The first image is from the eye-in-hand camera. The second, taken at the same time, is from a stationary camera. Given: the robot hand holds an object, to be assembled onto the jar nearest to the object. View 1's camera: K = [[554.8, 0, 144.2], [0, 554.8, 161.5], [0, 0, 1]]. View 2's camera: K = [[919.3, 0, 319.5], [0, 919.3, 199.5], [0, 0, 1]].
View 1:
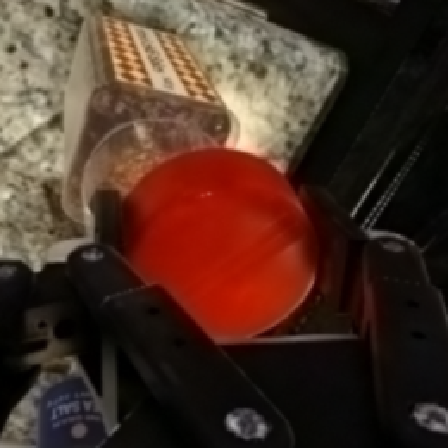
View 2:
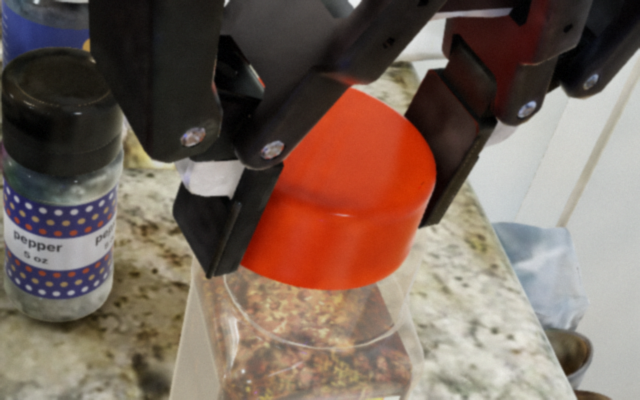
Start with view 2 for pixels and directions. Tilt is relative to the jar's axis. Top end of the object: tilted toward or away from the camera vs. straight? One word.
away
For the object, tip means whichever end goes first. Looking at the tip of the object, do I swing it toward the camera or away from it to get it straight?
Away
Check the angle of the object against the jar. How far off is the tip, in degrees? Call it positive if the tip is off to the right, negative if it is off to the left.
-3°
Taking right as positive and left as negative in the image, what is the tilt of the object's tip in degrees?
-3°
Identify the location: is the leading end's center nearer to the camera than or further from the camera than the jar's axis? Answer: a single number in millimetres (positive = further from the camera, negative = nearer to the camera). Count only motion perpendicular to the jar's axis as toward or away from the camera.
-9.0
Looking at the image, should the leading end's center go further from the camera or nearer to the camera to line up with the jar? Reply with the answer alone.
further
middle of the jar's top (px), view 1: (164, 220)
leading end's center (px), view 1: (207, 229)
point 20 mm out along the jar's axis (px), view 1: (176, 259)
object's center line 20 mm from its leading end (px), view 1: (220, 270)
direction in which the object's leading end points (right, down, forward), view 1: [-0.08, -0.47, 0.88]
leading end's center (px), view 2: (302, 207)
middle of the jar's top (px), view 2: (333, 218)
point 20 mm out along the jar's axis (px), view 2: (349, 158)
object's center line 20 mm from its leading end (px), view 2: (323, 143)
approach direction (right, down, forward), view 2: [-0.20, 0.75, 0.63]
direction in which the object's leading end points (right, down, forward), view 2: [-0.25, 0.75, 0.61]
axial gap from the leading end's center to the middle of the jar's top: 8.2 mm
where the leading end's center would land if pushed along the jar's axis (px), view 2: (296, 232)
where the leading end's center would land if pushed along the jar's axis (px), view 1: (201, 214)
